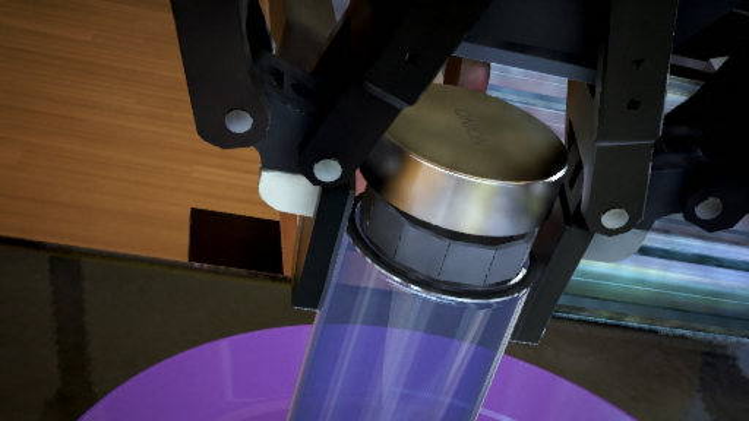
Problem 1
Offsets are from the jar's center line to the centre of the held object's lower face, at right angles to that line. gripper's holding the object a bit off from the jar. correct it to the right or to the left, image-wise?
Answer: to the right
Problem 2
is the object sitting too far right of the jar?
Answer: no
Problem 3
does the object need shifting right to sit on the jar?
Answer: yes
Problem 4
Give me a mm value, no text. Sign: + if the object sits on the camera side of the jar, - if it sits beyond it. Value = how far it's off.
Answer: -5.3
